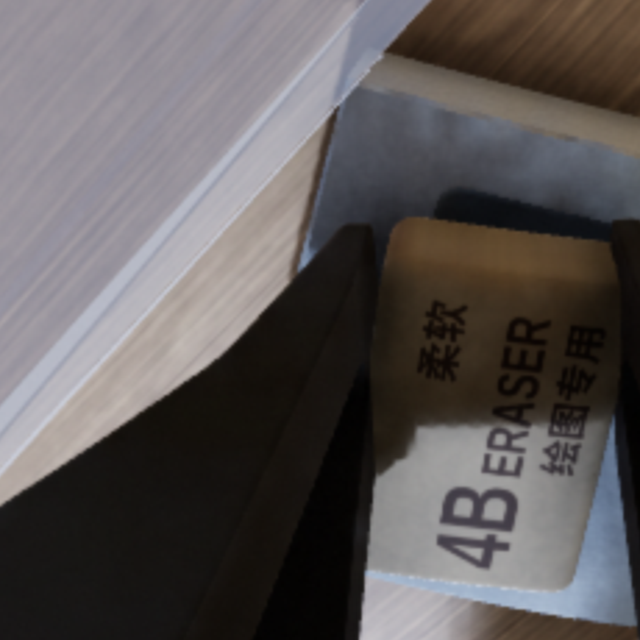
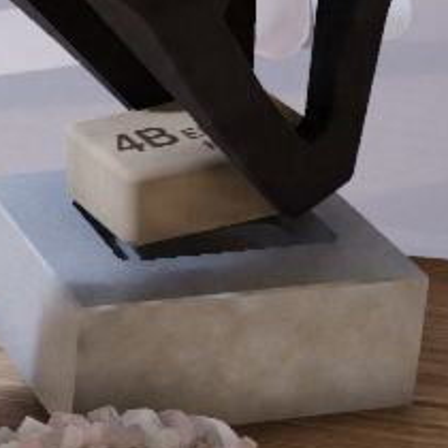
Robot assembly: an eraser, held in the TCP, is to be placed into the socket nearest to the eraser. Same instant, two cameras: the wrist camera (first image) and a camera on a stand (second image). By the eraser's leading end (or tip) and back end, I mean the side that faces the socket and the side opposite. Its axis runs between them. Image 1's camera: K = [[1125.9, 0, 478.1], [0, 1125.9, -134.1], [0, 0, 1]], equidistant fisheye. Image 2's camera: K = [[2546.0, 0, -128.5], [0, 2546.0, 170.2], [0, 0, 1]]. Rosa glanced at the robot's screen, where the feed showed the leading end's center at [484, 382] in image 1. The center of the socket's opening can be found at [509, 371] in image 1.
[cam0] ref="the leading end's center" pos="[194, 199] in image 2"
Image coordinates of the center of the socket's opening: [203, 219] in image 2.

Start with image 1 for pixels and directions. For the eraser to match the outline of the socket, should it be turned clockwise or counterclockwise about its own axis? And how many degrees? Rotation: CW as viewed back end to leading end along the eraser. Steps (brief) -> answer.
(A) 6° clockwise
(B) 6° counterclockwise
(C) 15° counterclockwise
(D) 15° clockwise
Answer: Across its leading end, its midline runs from [373, 366] to [594, 395]
Matched to the socket, that would run from [375, 356] to [591, 405]
So it's rolled about 6° counterclockwise
Final answer: A
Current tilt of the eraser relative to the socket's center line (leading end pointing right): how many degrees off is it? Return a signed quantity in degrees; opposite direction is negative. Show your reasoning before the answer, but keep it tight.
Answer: Leading end at [484, 382]
10 mm back along its center line: [484, 428]
If it were straight, that would be at [485, 422]
The difference has a component of 1.7 px left
At about 9.8 px/mm, that's 1.7 / 9.8 = 0.2 mm
Its back end leans asin(0.2 / 10) = 1° that way, so its leading end points right
Final answer: 1
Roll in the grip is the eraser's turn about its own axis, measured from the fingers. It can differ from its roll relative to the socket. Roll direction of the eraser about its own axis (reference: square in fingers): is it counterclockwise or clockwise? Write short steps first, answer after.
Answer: Across its leading end, its midline runs from [373, 366] to [594, 395]
Square in the fingers, that would run from [373, 382] to [596, 379]
So it's rolled about 10° clockwise
Final answer: clockwise
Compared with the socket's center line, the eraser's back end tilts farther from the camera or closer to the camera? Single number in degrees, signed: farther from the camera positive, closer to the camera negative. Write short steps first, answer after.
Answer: Leading end at [484, 382]
10 mm back along its center line: [484, 428]
If it were straight, that would be at [485, 422]
The difference has a component of 6.3 px farther from the camera
At about 8.38 px/mm, that's 6.3 / 8.38 = 0.8 mm
Its back end leans asin(0.8 / 10) = 5° that way, so its leading end points closer to the camera
Final answer: 5
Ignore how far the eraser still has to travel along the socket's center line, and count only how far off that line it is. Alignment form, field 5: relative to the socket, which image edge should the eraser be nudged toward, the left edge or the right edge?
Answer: Right edge
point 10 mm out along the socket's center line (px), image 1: [512, 409]
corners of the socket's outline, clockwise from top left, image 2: [68, 198], [279, 180], [343, 241], [122, 262]
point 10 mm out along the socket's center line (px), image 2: [209, 166]
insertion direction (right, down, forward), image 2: [-0.03, 0.92, 0.40]
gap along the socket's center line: 2.7 mm
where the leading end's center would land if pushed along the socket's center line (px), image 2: [193, 213]
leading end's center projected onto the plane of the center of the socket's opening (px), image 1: [484, 373]
